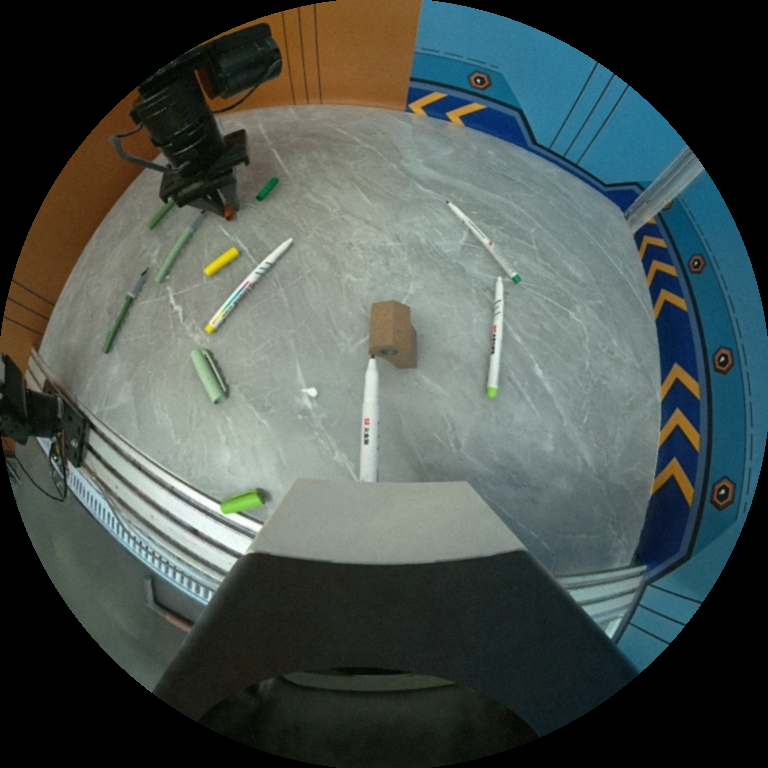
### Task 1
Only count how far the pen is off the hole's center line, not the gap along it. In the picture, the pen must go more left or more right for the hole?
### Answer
More right
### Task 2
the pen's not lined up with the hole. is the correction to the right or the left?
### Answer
to the right
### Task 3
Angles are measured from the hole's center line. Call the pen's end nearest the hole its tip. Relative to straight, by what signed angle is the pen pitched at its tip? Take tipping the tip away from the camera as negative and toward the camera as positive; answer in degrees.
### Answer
-11°
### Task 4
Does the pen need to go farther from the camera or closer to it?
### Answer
Farther from the camera, by 13.1 mm.
